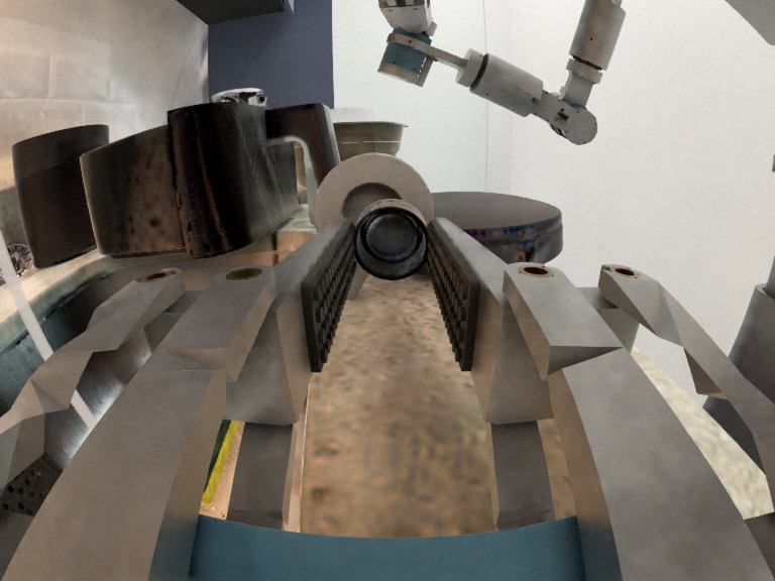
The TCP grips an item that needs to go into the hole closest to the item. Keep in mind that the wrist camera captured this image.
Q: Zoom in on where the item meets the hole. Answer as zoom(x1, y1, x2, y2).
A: zoom(300, 110, 500, 310)
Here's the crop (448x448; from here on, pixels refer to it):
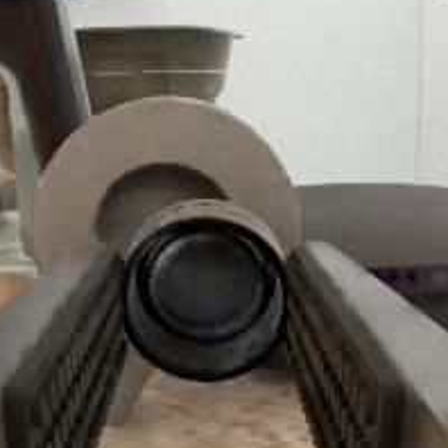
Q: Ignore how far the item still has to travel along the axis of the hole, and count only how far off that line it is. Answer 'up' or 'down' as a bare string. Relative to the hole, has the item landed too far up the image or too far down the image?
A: down
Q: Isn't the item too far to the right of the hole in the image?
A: Yes
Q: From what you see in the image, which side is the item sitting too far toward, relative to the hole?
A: The right
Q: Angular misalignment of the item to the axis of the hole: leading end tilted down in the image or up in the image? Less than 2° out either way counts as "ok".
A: up
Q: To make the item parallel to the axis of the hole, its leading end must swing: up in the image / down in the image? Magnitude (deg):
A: 4° down
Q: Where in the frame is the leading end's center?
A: (205,275)
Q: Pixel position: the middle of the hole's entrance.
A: (164,234)
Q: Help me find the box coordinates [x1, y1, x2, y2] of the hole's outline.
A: [91, 162, 238, 303]
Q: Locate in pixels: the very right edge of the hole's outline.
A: (238,234)
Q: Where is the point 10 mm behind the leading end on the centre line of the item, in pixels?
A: (205,294)
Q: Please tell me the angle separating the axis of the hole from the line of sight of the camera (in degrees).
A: 12
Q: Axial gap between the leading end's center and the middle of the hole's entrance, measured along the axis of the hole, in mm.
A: Can't tell exactly when looking along the axis: about 10 to 27 mm. A look from the side would settle it.
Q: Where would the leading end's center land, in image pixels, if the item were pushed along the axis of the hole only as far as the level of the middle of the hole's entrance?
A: (205,248)
